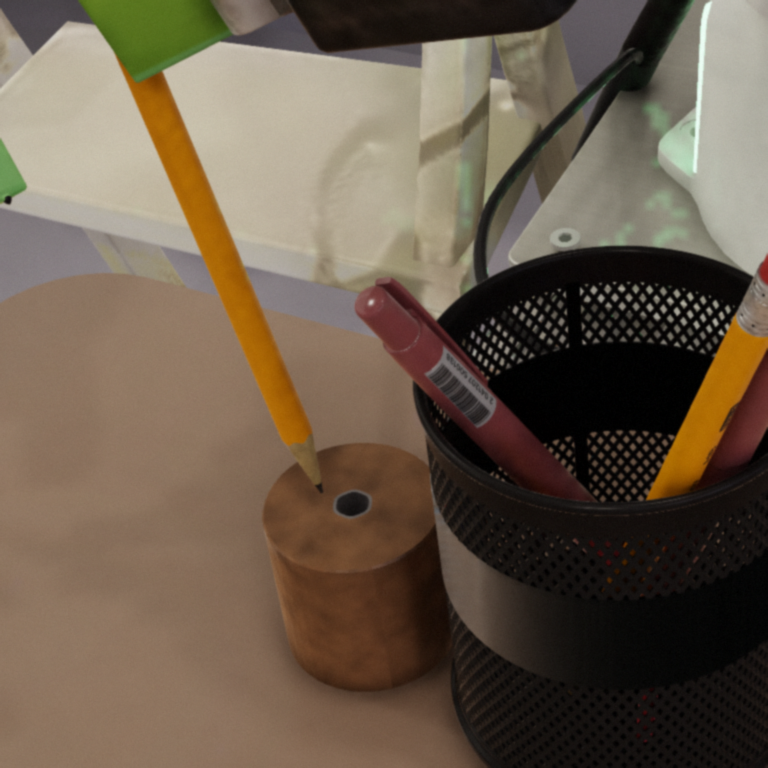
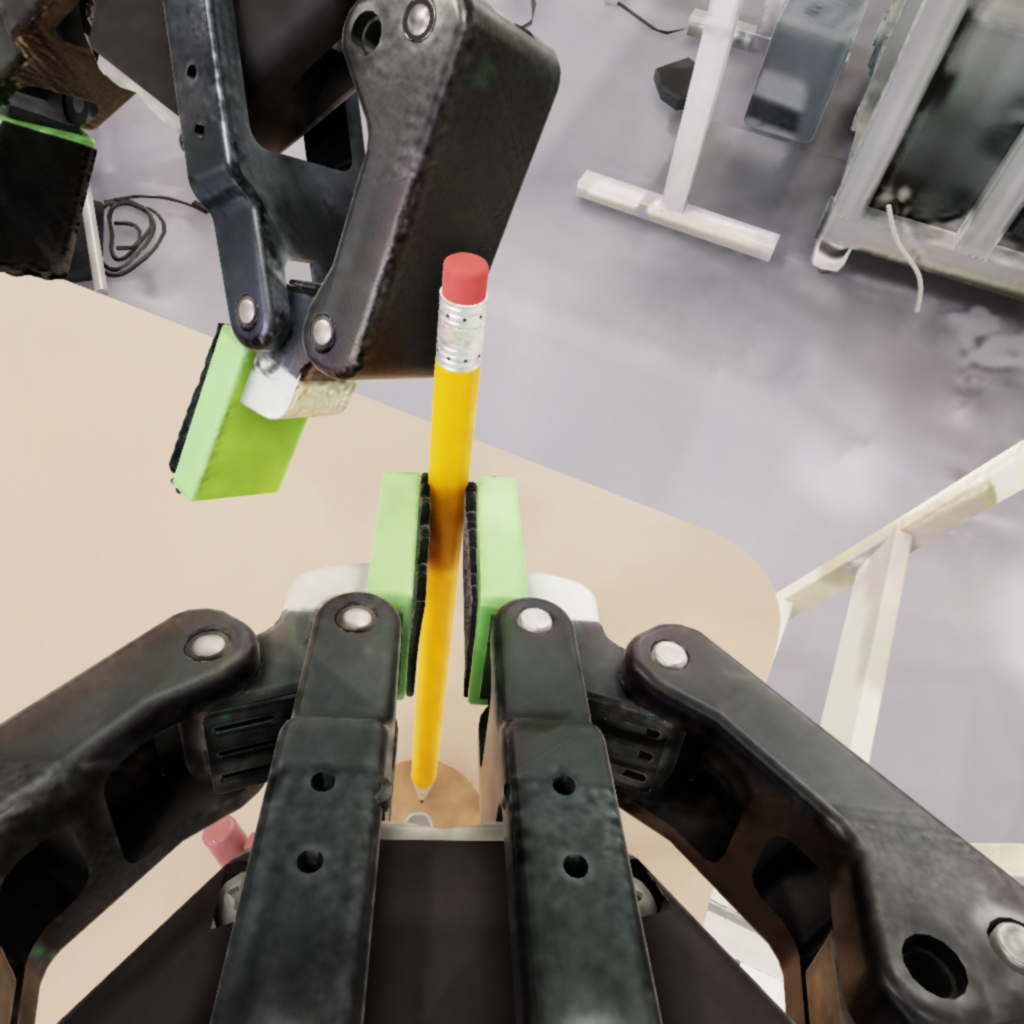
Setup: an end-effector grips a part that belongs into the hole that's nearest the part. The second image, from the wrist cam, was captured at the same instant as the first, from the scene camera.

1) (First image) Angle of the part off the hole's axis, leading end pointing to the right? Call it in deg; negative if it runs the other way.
+10

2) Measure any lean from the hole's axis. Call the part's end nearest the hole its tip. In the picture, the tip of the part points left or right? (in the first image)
right

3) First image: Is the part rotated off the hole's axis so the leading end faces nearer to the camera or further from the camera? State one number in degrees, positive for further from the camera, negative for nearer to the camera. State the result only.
-5

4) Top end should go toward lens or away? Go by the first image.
toward

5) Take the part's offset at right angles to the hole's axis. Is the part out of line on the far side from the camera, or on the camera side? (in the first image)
On the far side from the camera, 2.4 mm.
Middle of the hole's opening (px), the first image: (352, 504)
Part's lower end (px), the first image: (321, 492)
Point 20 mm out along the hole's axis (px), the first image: (341, 441)
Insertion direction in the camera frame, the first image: [0.11, 0.75, 0.65]
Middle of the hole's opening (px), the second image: (417, 827)
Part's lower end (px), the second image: (421, 802)
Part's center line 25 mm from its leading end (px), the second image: (424, 765)
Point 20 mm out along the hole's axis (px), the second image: (415, 813)
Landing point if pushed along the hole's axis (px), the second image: (421, 804)
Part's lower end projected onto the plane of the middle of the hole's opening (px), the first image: (323, 501)
